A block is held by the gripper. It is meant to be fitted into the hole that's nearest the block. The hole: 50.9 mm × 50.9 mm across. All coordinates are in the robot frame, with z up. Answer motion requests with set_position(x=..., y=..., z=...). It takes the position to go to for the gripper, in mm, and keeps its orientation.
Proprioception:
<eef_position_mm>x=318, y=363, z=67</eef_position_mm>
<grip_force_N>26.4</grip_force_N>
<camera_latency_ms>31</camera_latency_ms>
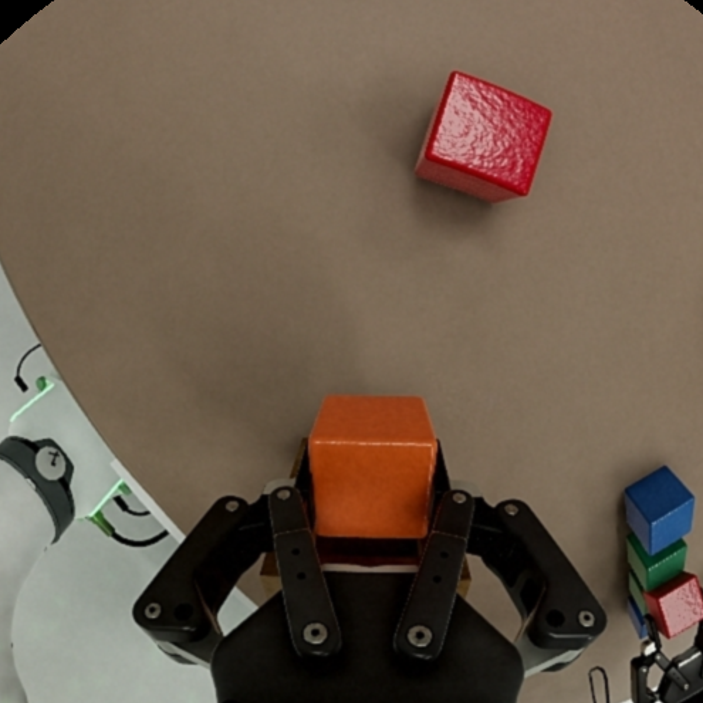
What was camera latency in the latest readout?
31 ms
